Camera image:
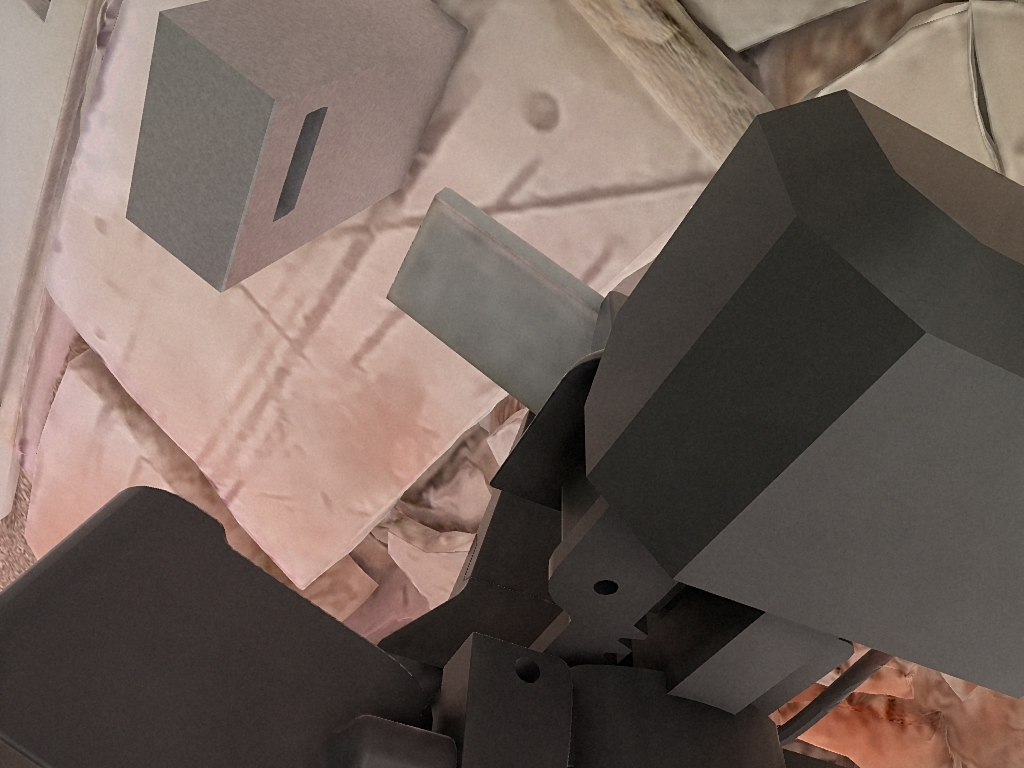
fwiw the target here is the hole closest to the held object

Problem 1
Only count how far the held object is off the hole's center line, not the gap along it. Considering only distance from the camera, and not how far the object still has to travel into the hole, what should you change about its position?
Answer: Move it farther from the camera
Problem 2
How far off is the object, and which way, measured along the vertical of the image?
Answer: 2 mm toward the top
